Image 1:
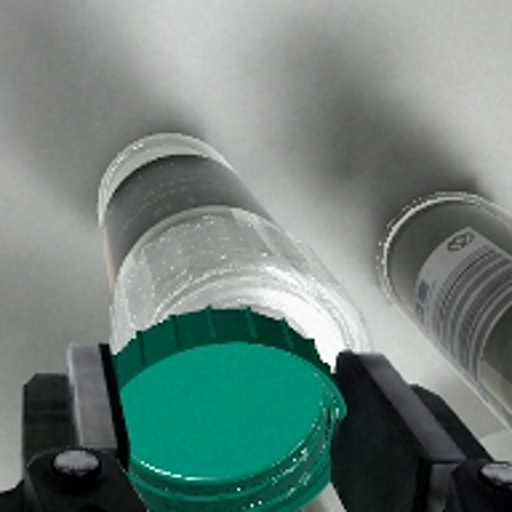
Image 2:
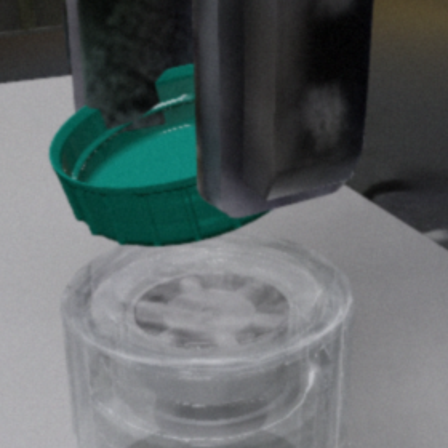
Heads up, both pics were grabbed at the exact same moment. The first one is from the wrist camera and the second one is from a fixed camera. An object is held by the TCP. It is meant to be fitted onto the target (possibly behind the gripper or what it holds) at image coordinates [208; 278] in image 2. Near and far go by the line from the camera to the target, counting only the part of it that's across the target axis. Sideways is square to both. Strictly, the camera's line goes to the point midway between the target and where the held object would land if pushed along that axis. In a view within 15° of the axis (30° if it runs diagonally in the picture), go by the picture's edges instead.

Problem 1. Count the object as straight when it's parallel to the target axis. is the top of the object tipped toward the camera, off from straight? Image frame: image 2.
yes
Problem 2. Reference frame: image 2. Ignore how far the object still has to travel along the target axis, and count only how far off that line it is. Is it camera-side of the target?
No.
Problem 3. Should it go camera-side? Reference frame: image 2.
Yes.
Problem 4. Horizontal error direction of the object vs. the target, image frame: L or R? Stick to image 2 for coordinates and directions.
L
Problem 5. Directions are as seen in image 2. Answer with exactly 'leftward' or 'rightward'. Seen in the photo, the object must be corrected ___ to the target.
rightward
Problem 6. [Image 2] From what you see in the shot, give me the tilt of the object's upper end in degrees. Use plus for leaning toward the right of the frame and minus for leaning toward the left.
-13°
